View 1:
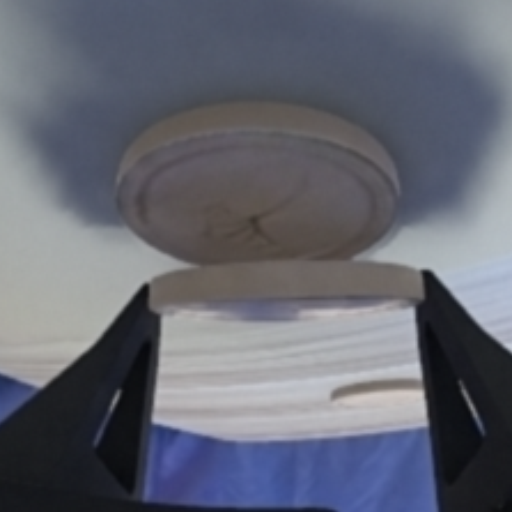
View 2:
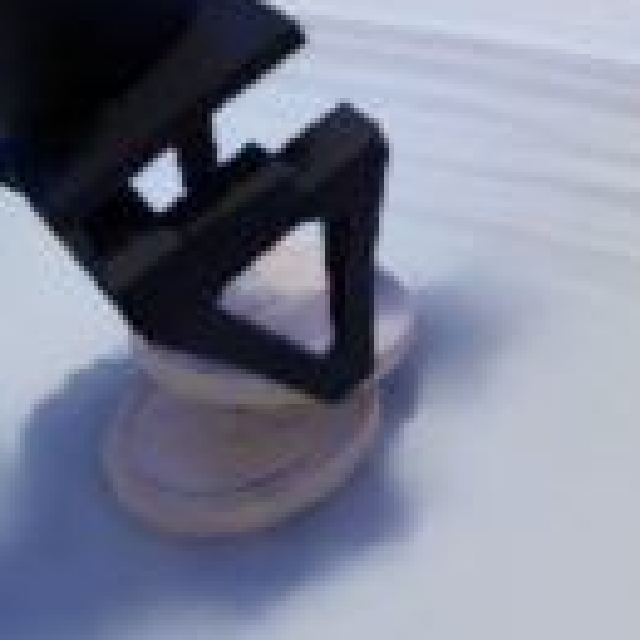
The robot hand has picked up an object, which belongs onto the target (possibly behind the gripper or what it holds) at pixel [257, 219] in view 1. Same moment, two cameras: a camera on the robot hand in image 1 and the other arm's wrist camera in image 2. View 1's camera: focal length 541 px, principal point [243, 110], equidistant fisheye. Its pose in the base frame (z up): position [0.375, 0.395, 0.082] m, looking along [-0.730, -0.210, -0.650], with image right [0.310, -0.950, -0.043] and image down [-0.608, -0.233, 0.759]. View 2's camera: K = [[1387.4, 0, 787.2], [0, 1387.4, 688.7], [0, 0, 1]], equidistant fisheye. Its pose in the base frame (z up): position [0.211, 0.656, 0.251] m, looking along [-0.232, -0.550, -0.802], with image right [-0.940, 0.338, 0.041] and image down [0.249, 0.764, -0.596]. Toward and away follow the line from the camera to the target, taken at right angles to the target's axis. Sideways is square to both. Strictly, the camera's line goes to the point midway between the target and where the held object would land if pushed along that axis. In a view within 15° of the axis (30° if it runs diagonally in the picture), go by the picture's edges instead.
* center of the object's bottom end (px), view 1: [286, 283]
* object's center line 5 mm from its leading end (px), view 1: [286, 300]
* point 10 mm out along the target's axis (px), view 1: [255, 252]
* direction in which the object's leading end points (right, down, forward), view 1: [0.00, -0.90, 0.44]
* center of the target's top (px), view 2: [235, 408]
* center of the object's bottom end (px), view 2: [270, 332]
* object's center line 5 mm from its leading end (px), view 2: [270, 316]
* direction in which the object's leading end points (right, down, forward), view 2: [-0.21, 0.72, 0.66]
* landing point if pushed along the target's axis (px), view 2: [279, 364]
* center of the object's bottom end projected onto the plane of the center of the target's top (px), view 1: [286, 248]
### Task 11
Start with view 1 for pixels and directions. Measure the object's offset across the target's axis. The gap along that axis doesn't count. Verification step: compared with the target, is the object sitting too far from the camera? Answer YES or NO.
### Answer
YES
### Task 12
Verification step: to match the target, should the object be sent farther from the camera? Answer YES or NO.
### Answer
NO
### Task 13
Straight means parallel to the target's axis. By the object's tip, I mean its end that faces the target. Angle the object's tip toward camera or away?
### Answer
away
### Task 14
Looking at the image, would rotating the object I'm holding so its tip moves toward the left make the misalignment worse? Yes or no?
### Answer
Yes
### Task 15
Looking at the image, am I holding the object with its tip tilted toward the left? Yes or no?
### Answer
Yes
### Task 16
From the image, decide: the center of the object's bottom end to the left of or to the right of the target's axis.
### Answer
right
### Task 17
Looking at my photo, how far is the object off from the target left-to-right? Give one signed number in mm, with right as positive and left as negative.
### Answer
+9 mm
